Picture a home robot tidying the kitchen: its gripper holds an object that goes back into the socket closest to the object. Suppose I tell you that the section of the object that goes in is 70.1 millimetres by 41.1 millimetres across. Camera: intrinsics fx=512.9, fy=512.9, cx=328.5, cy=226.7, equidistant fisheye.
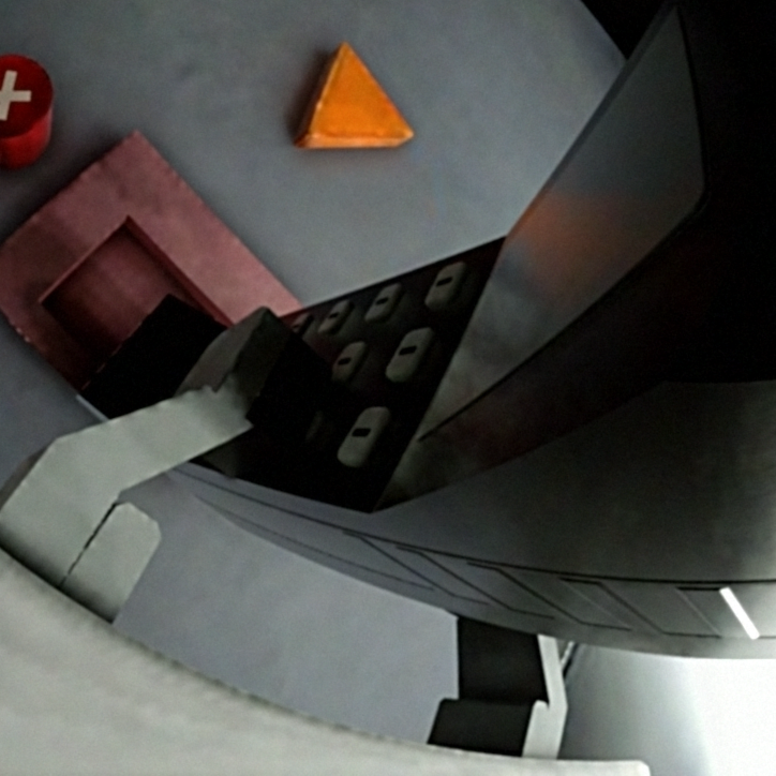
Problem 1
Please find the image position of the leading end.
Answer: (195, 420)
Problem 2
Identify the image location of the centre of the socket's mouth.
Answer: (158, 334)
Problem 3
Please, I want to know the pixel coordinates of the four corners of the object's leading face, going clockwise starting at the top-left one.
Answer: (156, 305), (301, 435), (238, 527), (75, 397)
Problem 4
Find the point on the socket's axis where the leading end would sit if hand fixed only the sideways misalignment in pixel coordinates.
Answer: (160, 333)
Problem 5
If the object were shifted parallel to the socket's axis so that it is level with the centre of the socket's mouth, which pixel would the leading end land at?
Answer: (193, 419)
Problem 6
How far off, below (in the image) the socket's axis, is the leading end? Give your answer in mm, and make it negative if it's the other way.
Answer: +28.4
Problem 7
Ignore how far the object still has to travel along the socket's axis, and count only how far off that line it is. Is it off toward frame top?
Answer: No
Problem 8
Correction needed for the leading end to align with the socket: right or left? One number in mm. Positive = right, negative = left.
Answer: -12.5
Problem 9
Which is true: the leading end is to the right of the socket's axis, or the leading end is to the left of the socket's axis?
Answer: right
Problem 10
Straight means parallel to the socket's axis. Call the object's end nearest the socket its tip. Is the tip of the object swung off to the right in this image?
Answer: No.
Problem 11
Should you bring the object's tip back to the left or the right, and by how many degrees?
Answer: The right, 2.7°
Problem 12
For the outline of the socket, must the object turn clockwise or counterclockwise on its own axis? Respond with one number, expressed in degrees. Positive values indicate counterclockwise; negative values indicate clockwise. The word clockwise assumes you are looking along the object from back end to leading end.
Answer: -0.9
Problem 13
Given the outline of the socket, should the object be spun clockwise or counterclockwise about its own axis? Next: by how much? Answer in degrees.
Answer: clockwise, 0.9 deg
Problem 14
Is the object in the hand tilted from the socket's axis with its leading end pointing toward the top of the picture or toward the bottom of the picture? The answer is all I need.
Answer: down
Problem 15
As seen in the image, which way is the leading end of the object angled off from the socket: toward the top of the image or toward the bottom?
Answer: bottom
